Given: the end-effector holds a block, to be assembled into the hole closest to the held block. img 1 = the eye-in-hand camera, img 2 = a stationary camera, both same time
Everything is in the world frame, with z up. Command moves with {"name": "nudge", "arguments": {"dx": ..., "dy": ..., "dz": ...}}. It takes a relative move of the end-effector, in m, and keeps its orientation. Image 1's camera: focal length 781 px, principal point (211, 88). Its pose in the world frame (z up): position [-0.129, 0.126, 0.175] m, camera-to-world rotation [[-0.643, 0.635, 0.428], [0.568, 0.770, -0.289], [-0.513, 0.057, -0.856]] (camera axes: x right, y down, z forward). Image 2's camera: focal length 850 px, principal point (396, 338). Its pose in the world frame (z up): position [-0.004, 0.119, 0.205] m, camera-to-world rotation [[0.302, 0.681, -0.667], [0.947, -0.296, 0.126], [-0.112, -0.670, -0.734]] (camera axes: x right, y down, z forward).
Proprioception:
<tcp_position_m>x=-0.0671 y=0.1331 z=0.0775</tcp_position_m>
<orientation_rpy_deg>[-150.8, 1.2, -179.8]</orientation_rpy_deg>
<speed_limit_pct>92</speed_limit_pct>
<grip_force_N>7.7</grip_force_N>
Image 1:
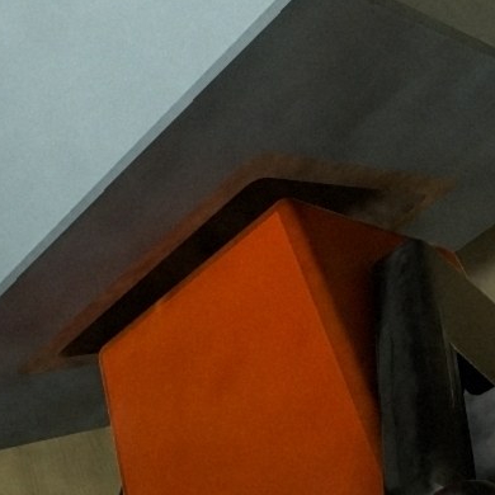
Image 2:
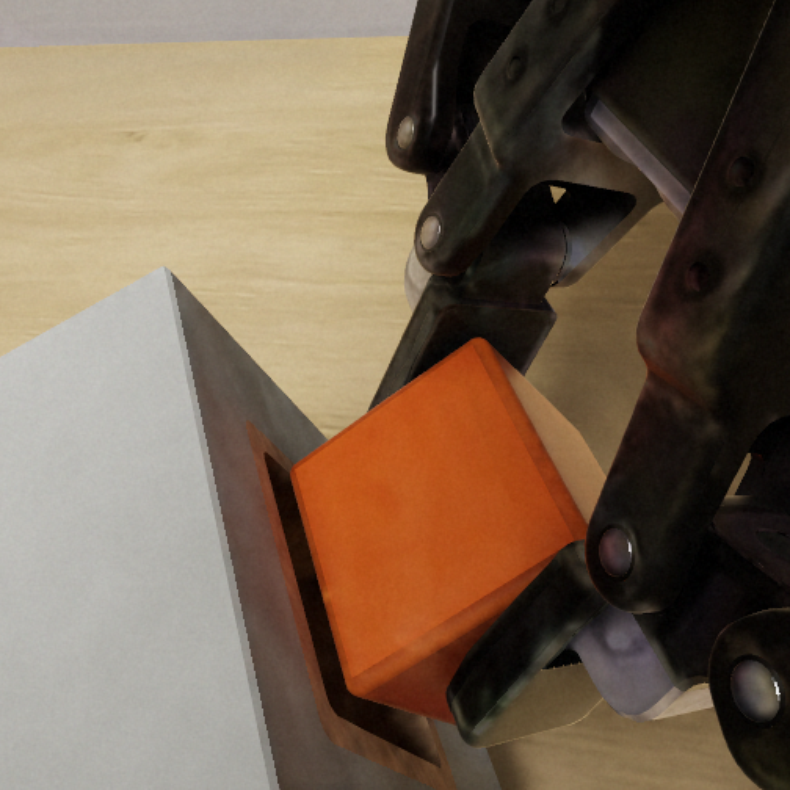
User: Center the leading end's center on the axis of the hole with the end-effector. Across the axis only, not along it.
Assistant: {"name": "nudge", "arguments": {"dx": 0.0005, "dy": -0.0009, "dz": 0.0031}}
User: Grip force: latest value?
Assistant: 7.7 N
